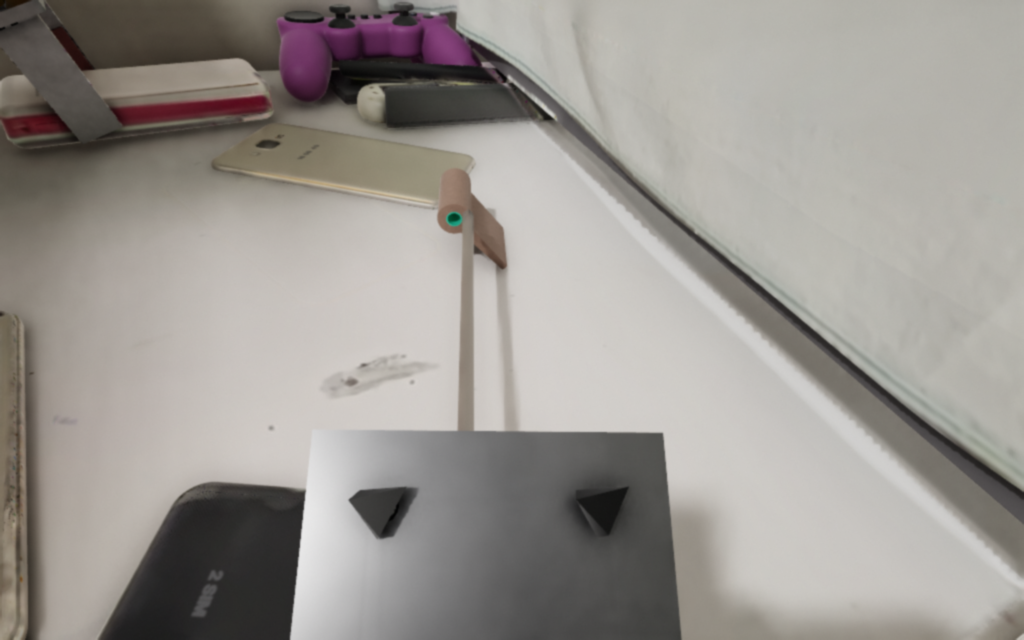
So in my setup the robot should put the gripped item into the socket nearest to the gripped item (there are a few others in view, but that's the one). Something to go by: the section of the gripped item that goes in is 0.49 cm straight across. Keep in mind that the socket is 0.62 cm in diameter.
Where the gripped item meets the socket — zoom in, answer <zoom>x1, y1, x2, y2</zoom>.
<zoom>410, 150, 510, 250</zoom>
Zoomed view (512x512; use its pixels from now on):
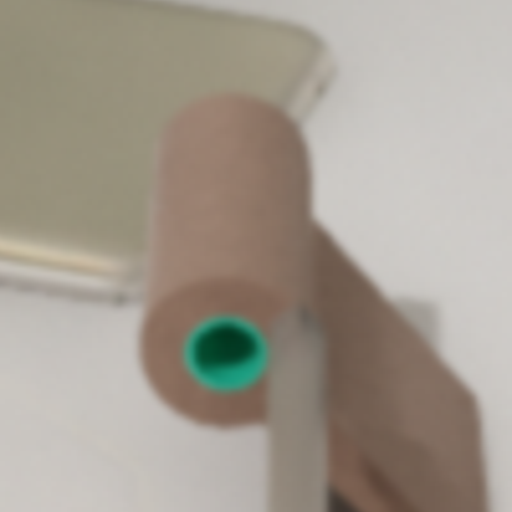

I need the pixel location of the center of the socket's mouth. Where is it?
(226, 354)

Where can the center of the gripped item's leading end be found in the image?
(297, 305)

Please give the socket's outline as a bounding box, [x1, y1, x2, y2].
[192, 323, 260, 383]

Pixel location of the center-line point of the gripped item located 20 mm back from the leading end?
(296, 418)

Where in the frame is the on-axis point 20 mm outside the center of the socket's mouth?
(222, 468)

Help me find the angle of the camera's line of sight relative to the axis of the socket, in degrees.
29.3

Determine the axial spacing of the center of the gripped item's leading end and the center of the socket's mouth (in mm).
1.5

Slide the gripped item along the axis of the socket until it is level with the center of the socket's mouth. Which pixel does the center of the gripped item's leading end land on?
(297, 297)

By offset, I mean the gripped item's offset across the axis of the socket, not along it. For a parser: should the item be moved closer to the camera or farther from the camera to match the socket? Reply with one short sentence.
It should be moved farther from the camera.

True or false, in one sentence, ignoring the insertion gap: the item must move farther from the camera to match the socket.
True, it must move farther from the camera.
